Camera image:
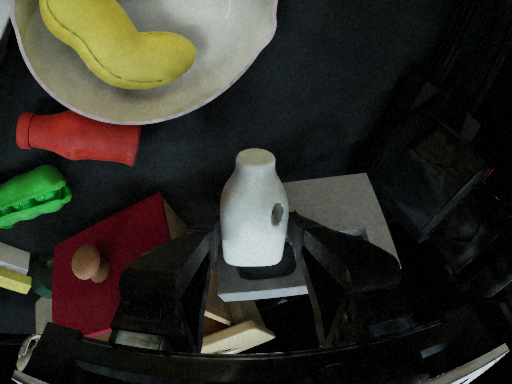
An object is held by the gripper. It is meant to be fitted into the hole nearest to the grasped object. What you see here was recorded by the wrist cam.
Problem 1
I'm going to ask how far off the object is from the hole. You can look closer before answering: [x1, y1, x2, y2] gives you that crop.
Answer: [110, 100, 310, 300]
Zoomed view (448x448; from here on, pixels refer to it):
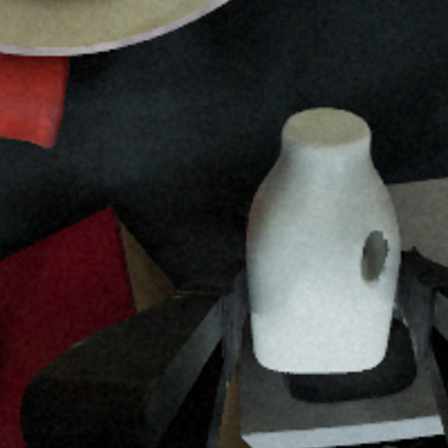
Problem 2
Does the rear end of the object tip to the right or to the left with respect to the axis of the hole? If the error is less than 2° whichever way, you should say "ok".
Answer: right
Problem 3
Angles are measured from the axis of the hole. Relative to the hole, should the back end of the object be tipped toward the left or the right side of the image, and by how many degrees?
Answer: Toward the left side, 12 degrees
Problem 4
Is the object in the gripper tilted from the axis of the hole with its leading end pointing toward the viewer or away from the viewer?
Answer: toward
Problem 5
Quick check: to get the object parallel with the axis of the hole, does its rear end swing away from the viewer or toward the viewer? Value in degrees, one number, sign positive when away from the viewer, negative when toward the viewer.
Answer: -13
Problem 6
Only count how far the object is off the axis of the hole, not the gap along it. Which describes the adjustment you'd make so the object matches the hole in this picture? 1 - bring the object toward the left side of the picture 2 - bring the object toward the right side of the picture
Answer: 2
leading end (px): (319, 335)
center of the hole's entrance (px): (348, 350)
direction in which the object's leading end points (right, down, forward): [-0.03, 0.81, 0.59]
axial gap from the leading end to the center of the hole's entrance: 13 mm
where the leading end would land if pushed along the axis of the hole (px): (324, 351)
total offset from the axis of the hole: 8 mm
